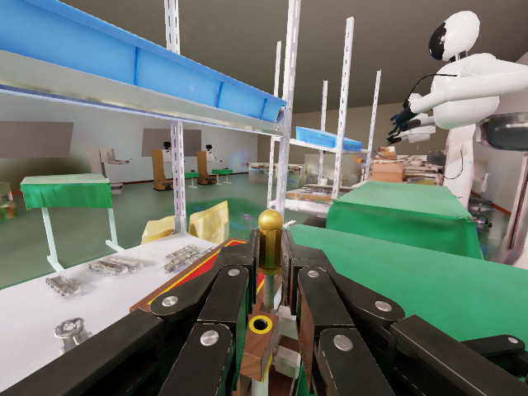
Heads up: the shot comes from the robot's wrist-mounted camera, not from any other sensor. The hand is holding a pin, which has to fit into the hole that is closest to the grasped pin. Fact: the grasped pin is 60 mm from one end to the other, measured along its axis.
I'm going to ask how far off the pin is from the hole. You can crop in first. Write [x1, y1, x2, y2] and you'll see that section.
[210, 240, 310, 340]
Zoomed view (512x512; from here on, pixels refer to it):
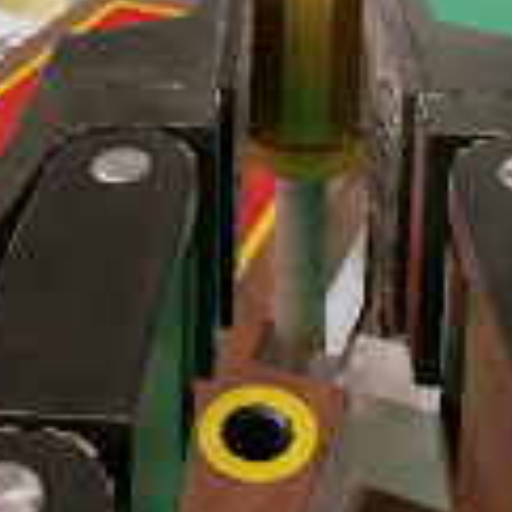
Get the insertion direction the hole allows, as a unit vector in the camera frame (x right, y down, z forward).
[-0.02, 0.98, 0.20]
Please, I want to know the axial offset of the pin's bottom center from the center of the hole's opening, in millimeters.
4.6 mm
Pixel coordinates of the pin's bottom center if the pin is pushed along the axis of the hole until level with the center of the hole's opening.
(297, 373)
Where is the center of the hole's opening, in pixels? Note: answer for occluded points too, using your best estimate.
(257, 431)
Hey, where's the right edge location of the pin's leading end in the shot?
(319, 339)
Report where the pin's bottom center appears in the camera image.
(297, 339)
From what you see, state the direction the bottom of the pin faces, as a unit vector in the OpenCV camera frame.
[-0.02, 0.98, 0.17]
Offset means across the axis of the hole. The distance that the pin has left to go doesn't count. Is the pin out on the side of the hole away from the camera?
Yes
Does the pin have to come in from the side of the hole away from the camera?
Yes
